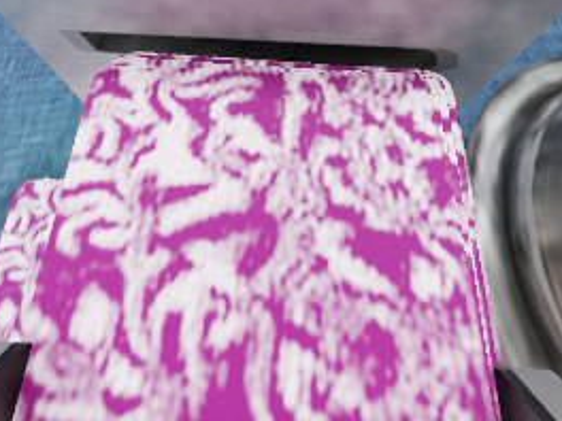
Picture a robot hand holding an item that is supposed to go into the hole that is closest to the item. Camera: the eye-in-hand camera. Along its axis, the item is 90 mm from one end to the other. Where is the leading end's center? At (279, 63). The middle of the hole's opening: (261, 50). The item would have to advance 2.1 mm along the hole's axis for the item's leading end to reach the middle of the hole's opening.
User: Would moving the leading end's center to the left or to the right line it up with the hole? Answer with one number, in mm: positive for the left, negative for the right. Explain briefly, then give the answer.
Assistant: Leading end at (279, 63), hole at (261, 50)
Gap along the axis ≈ 2.1 mm
Pushed straight in, it lands at (279, 51)
Its miss has a component of 18.6 px to the right
Scale that way ≈ 5.54 px/mm
Offset = 18.6 / 5.54 = 3.4 mm
=> 3.4
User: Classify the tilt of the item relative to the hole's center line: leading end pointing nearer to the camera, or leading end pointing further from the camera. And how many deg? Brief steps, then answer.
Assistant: If it were straight, the item would be seen about 68° from end-on
It's seen about 70° from end-on
Its rear end leans 70 - 68 = 2° further from the camera, so its leading end points nearer to the camera
=> 2° nearer
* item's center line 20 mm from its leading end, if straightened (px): (272, 193)
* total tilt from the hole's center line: 2°
